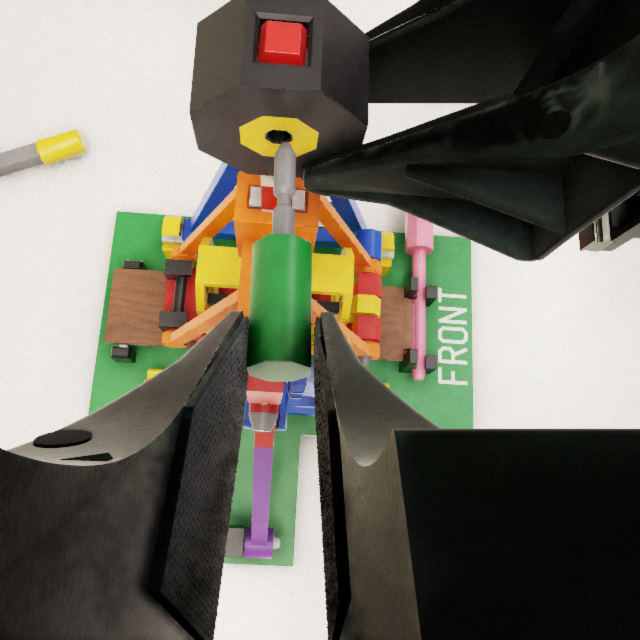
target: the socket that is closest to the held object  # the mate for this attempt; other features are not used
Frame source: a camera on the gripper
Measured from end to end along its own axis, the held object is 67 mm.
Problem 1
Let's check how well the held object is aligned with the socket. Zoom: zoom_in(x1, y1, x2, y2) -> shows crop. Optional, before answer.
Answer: zoom_in(250, 110, 390, 250)
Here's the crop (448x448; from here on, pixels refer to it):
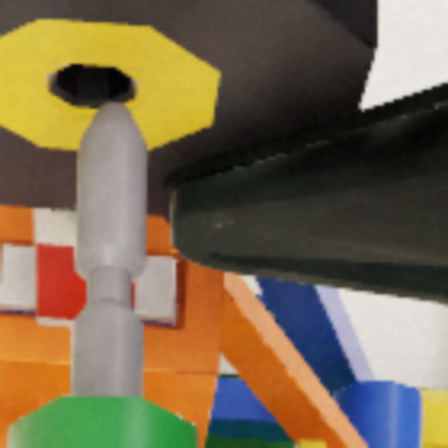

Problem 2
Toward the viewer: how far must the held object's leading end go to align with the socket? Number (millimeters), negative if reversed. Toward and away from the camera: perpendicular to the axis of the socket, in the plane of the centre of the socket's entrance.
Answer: -2

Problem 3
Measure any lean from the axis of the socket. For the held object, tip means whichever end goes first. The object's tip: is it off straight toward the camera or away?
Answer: Away, by 10°.
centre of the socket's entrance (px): [92, 89]
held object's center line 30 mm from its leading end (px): [105, 407]
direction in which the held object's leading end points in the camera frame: [0.00, -0.92, 0.40]
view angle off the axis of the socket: 60°
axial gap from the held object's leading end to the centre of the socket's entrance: 3 mm
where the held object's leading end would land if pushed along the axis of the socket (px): [115, 78]
